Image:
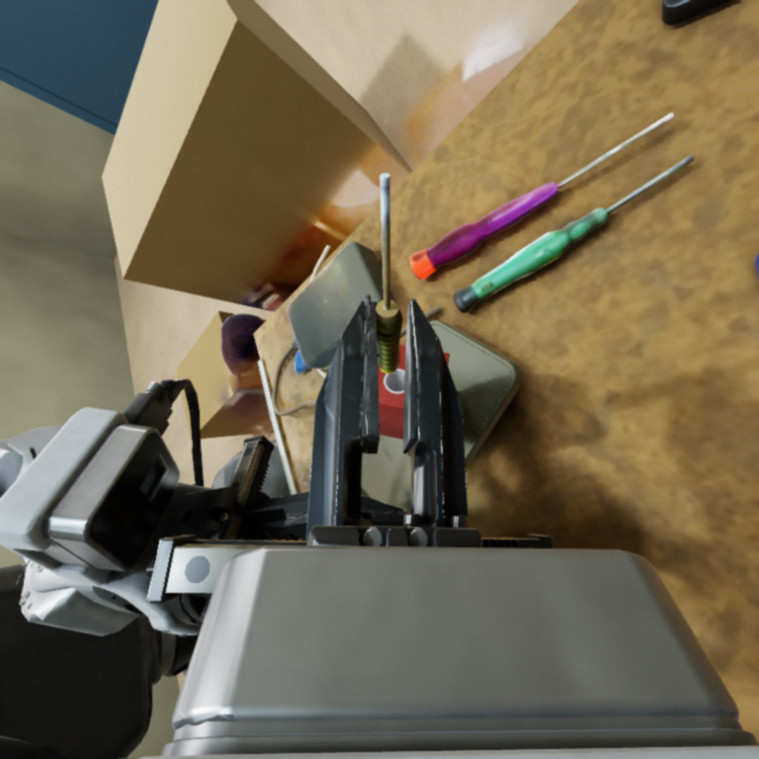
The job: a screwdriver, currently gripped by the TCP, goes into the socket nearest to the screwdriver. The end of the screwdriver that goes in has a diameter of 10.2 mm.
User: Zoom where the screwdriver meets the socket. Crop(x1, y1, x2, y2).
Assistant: crop(330, 320, 430, 420)
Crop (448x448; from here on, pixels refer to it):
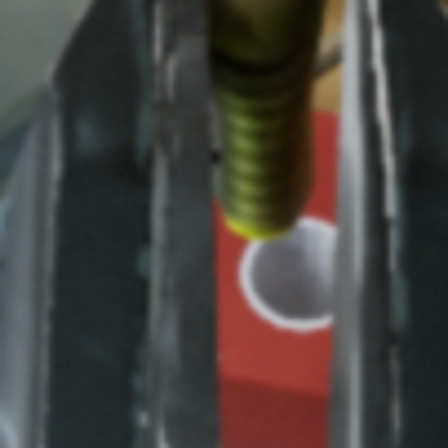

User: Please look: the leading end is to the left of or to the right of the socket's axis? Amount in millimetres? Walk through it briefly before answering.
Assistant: Leading end at [264, 205], socket at [303, 273]
Gap along the axis ≈ 16.4 mm
Pushed straight in, it lands at [263, 280]
Its miss has a component of 40.1 px to the left
Scale that way ≈ 9.14 px/mm
Offset = 40.1 / 9.14 = 4.4 mm
Answer: left, 4.4 mm

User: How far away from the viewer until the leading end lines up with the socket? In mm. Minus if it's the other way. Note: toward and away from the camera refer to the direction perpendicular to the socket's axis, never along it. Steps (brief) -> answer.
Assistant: Leading end at [264, 205], socket at [303, 273]
Gap along the axis ≈ 16.4 mm
Pushed straight in, it lands at [263, 280]
Its miss has a component of 9.3 px toward the viewer
Scale that way ≈ 8.11 px/mm
Offset = 9.3 / 8.11 = 1.1 mm
Answer: +1.1
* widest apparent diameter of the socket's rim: 109 px
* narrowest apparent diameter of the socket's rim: 95 px
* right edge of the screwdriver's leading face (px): [307, 206]
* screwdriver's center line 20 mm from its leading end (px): [260, 93]
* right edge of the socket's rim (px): [357, 275]
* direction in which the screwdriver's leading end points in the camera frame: [0.04, 0.46, 0.89]
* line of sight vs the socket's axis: 28°
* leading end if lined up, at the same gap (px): [308, 197]
